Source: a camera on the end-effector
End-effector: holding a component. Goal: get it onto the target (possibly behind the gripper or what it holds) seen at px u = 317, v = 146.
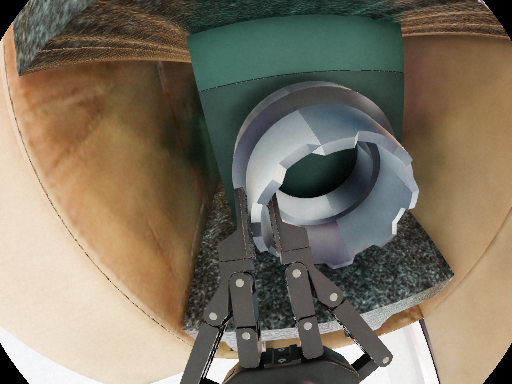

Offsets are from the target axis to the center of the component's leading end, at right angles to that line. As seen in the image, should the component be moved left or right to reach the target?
Right
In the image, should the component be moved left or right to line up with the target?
Right
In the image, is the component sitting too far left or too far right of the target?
Left
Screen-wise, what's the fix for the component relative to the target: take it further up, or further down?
Take it further up on the screen.
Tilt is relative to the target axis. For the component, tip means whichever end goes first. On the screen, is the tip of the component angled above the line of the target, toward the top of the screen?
Yes
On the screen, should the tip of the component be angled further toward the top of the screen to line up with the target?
No
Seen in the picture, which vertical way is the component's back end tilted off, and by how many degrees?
Down, 4.6°
